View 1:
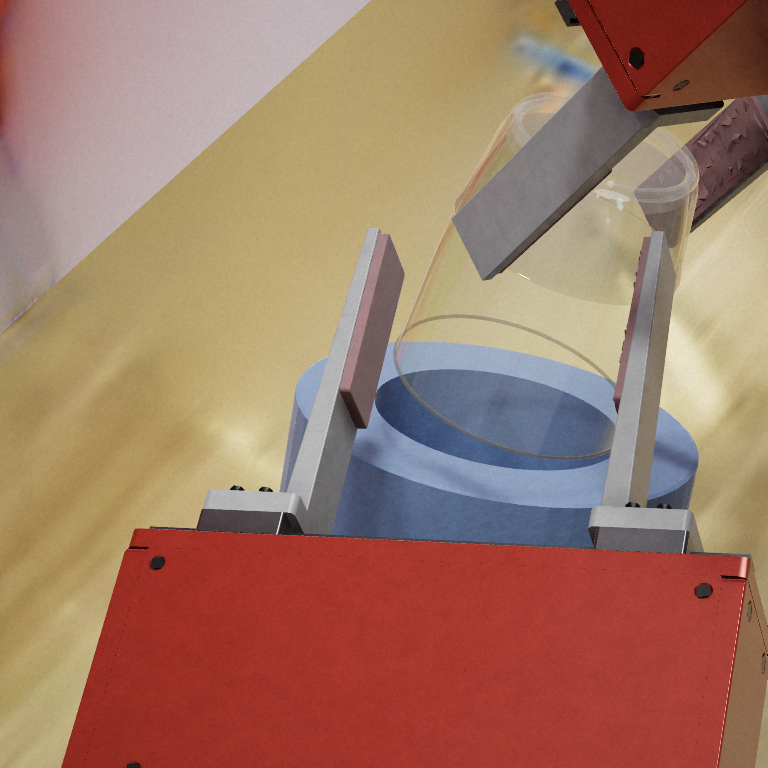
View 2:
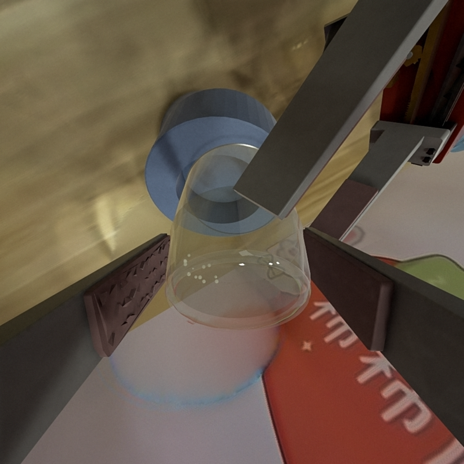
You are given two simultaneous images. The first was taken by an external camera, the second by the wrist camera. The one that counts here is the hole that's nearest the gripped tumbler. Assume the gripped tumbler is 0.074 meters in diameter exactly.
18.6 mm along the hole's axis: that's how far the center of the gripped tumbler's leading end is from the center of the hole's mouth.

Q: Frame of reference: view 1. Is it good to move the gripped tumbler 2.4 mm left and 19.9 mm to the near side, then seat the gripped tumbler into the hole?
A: No. That move goes the wrong way. Swing the gripped tumbler's tail end 8.9° left and 8.7° to the far side, pivoting on its leading end. Shift the gripped tumbler 2.4 mm left and 19.9 mm to the far side. Then push it straight in.
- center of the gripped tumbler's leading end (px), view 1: (512, 386)
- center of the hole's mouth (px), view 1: (497, 417)
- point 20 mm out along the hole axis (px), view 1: (509, 357)
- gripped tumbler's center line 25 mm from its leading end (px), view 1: (538, 316)
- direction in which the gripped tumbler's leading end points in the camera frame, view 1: [-0.29, 0.82, 0.50]
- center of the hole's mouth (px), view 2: (220, 195)
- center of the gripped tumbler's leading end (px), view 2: (235, 196)
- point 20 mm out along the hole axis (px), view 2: (219, 212)
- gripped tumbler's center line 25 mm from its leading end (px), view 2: (235, 216)
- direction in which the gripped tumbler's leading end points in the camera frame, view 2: [0.00, -0.65, 0.76]
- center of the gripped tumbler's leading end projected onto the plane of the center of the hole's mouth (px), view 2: (235, 180)
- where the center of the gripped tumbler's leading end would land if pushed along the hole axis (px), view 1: (501, 443)
